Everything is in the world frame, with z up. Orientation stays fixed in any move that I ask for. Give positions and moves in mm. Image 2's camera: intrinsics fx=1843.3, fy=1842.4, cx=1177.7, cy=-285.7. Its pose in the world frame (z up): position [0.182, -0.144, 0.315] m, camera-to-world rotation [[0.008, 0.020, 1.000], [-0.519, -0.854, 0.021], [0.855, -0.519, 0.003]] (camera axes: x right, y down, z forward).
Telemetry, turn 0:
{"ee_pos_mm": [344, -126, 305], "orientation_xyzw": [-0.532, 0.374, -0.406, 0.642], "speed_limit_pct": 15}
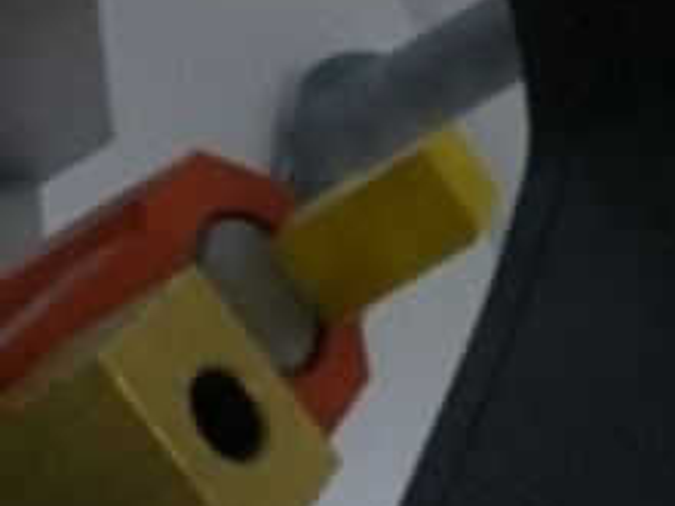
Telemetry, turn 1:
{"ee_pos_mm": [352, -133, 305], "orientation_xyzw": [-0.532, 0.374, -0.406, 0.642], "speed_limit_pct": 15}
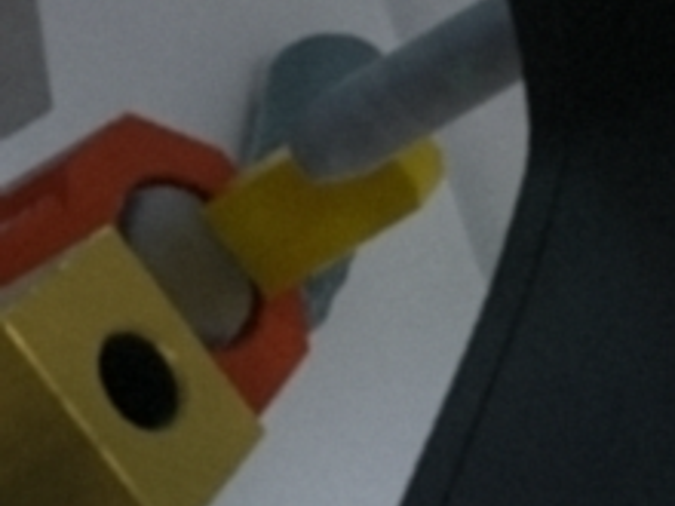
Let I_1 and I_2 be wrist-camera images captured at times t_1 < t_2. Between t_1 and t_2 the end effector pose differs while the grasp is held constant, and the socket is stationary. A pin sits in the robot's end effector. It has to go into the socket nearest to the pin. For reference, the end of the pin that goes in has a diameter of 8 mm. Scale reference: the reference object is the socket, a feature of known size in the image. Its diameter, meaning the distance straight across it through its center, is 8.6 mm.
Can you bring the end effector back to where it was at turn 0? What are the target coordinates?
[344, -126, 305]
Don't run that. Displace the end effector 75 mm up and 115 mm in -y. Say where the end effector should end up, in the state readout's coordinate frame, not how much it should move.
[352, -248, 380]
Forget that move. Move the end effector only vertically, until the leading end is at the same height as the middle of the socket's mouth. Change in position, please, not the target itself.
[0, 0, -22]
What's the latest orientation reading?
[-0.532, 0.374, -0.406, 0.642]
